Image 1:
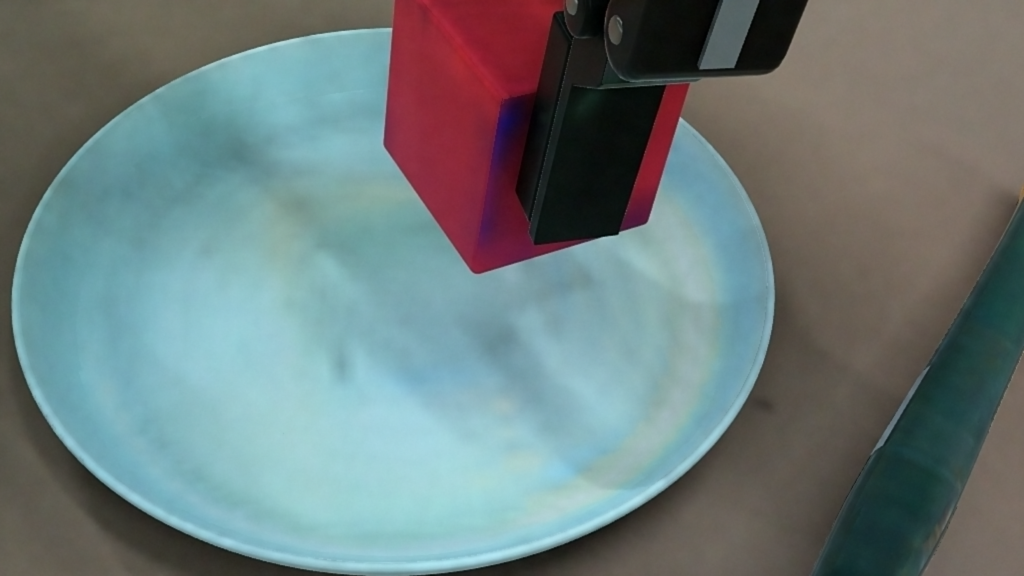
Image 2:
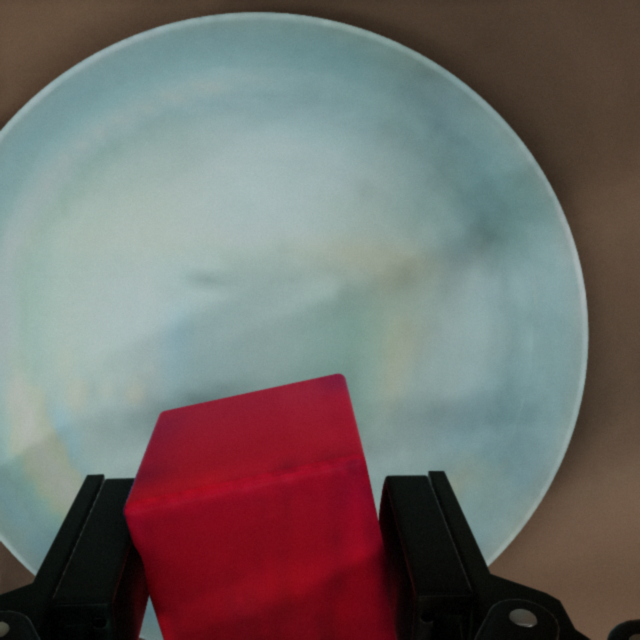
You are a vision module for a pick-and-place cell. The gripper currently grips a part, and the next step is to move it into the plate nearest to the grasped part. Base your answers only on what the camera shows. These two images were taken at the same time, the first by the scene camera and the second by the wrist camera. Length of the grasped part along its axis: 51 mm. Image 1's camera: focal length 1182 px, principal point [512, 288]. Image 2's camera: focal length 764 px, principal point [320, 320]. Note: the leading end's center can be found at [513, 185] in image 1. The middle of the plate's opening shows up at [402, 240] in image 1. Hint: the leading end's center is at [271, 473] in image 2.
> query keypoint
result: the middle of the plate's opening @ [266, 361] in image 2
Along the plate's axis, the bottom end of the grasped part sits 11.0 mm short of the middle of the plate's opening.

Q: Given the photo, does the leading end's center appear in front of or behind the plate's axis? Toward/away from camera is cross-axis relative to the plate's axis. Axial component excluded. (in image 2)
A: behind
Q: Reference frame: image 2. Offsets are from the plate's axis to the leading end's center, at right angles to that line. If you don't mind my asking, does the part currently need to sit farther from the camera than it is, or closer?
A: closer
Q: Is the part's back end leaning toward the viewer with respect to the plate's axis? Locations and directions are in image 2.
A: no
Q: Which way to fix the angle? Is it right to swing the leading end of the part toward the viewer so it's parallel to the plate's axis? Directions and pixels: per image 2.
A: no
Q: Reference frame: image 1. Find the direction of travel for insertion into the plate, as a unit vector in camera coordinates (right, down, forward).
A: [-0.05, 0.69, 0.72]
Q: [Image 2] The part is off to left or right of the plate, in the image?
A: Right
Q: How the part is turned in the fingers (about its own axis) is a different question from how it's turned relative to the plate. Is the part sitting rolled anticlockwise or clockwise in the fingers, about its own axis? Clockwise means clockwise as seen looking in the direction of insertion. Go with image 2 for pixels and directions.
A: anticlockwise
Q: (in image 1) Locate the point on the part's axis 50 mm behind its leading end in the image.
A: [546, 12]
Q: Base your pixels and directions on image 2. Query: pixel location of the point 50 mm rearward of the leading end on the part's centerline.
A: [269, 585]
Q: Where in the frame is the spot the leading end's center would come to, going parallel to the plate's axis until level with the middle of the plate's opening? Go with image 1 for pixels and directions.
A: [511, 218]
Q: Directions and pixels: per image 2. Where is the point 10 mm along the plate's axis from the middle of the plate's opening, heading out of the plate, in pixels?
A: [266, 370]
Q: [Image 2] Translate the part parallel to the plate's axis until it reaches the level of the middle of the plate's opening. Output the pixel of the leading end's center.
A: [271, 458]
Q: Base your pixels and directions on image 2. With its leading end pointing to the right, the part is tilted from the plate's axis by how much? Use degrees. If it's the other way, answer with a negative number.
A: 1
